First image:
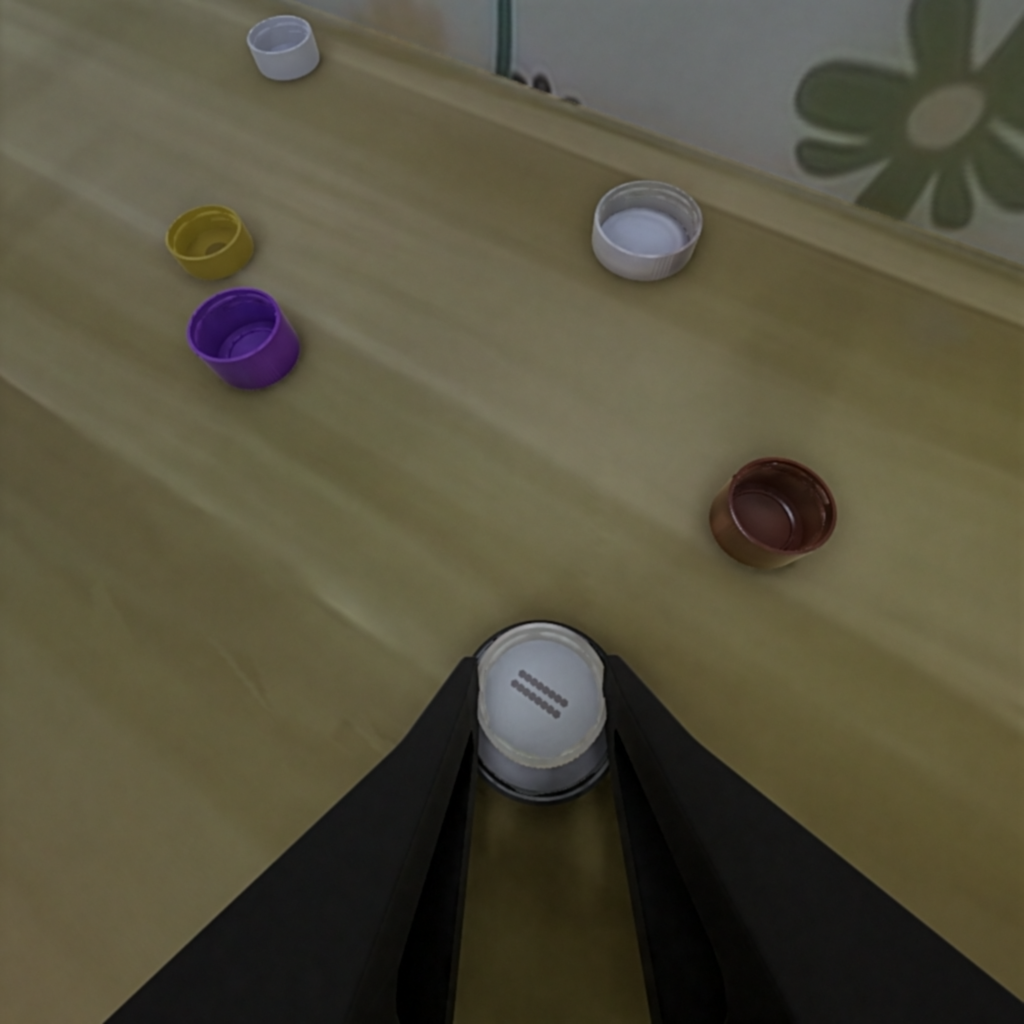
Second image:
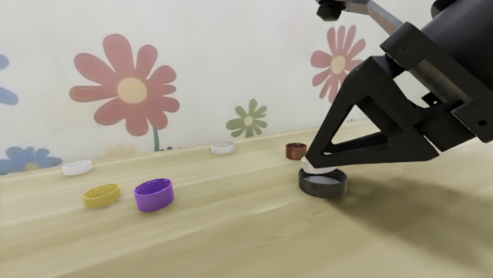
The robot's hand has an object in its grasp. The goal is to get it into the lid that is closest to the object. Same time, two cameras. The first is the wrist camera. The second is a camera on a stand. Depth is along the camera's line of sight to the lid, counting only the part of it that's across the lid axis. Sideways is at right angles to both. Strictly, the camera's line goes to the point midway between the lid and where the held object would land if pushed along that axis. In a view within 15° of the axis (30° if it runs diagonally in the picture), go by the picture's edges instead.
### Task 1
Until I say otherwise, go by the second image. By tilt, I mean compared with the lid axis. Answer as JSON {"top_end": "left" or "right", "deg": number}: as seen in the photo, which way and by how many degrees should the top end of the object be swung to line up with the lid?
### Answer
{"top_end": "right", "deg": 11}
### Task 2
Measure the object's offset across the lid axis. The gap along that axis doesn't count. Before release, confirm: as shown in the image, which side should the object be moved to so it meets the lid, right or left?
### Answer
Right
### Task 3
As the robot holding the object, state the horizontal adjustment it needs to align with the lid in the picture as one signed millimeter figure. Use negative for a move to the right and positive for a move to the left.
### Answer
-2 mm
